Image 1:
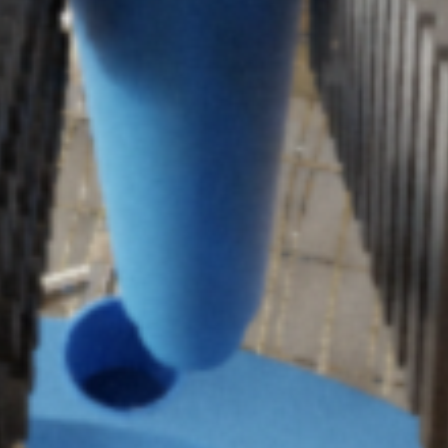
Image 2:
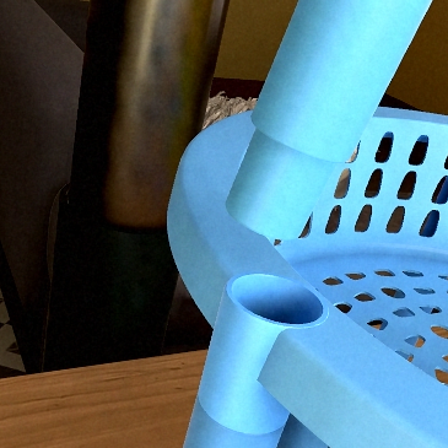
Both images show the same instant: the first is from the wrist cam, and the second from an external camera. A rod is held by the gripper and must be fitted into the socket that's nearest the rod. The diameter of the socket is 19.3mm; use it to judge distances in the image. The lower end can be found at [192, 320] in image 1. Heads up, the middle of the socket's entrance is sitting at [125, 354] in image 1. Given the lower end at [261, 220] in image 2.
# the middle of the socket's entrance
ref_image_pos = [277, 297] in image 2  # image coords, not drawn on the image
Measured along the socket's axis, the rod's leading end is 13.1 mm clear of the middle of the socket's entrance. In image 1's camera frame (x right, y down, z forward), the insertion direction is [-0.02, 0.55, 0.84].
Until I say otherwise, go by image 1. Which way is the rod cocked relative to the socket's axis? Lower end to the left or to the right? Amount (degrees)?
right, 4 degrees
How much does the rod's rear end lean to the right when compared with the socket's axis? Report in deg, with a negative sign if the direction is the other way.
-4
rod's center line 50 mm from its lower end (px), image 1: [190, 192]
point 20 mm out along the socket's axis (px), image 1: [128, 299]
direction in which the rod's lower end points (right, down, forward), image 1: [0.06, 0.43, 0.90]
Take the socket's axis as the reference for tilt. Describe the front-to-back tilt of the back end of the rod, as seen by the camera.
Leaning toward the camera
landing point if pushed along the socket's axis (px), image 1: [187, 354]
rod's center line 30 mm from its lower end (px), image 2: [327, 78]
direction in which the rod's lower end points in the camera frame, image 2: [-0.33, 0.78, 0.54]
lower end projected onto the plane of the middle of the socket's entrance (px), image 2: [246, 274]
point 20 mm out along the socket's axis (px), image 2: [305, 211]
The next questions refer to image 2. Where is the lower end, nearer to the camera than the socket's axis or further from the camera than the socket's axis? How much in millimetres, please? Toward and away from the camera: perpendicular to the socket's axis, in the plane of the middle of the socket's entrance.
further, 6.7 mm
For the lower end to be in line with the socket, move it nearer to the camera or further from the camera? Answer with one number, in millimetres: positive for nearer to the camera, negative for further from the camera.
6.7
